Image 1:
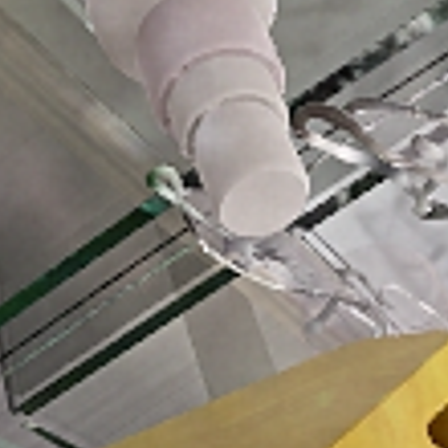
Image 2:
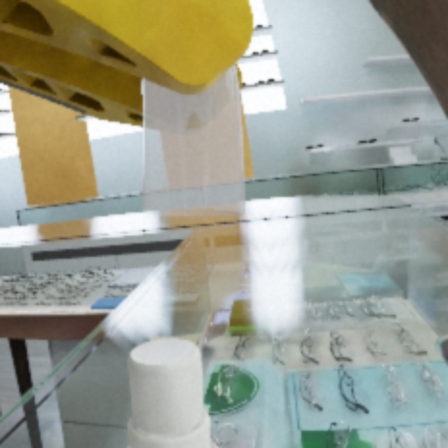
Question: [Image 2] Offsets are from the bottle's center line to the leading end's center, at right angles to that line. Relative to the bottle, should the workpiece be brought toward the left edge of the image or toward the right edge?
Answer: It should be brought toward the left edge.

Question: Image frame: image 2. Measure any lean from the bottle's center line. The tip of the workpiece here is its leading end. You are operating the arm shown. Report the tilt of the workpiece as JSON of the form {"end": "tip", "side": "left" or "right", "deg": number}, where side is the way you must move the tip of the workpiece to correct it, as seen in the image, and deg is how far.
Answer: {"end": "tip", "side": "right", "deg": 8}

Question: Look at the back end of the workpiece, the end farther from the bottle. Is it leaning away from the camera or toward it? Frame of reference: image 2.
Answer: Away

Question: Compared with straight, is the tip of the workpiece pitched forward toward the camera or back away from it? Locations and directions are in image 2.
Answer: The tip is pitched forward toward the camera.

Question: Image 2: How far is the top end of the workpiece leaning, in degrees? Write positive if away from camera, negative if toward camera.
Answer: +10°
